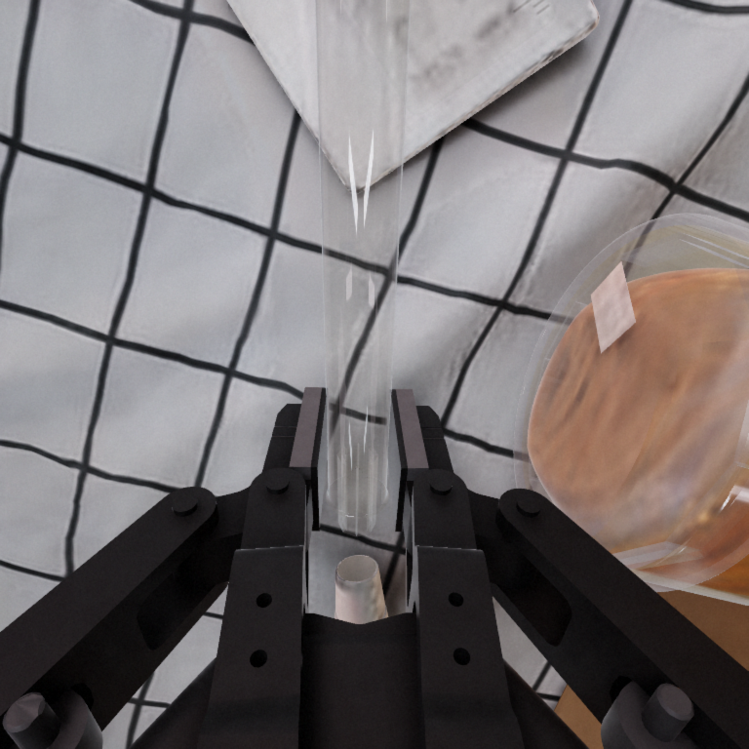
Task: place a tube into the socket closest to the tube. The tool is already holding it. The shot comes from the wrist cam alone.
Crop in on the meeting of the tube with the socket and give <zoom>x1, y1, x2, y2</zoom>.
<zoom>220, 360, 490, 630</zoom>
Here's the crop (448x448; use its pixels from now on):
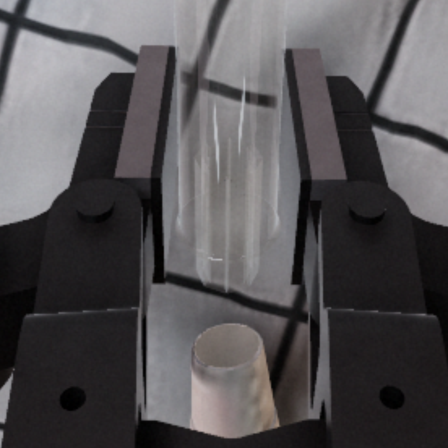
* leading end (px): [227, 269]
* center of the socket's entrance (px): [227, 345]
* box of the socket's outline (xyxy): [195, 324, 259, 367]
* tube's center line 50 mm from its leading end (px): [229, 65]
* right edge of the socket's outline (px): [259, 341]
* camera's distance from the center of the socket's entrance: 17.5 cm
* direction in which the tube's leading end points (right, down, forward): [-0.03, 0.88, 0.48]
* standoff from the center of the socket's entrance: 14.2 mm
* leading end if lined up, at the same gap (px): [221, 286]
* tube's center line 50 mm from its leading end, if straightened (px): [207, 41]
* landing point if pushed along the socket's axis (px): [232, 327]
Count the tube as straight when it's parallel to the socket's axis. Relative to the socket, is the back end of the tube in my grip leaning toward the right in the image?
Yes
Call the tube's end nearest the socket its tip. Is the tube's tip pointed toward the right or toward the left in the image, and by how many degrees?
Toward the left, 4°
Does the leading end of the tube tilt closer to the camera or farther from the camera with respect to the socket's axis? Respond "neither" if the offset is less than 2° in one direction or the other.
farther
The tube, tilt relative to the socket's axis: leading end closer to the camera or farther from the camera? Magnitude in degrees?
farther, 13°
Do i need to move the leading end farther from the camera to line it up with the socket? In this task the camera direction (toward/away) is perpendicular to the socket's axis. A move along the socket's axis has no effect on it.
no
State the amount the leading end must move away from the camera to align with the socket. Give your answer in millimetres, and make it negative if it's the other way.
-5.6
